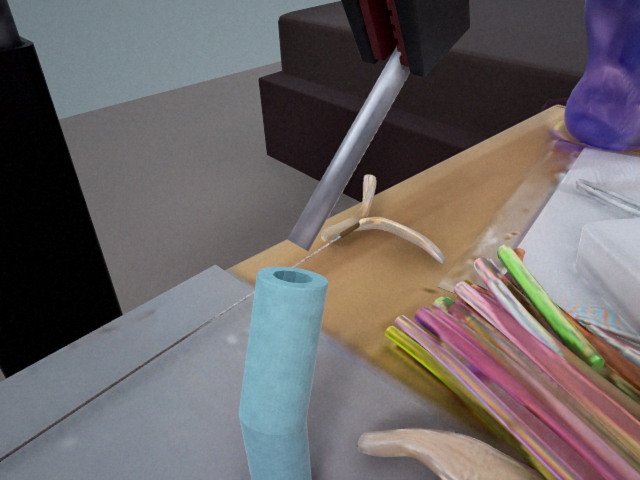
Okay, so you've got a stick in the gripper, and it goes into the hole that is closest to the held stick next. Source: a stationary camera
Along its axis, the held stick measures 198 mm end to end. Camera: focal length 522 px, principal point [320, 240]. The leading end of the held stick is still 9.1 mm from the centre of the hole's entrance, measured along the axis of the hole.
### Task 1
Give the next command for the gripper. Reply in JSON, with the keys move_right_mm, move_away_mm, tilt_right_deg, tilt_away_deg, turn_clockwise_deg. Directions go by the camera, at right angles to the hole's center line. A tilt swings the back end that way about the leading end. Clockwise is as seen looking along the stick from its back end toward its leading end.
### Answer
{"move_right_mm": -0.1, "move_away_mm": 0.3, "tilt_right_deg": -21, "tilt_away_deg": -11, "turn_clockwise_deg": 0}
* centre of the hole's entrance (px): [293, 276]
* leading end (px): [297, 245]
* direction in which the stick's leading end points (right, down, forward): [-0.49, 0.87, -0.01]
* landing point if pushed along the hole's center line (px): [293, 276]
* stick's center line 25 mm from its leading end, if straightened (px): [310, 156]
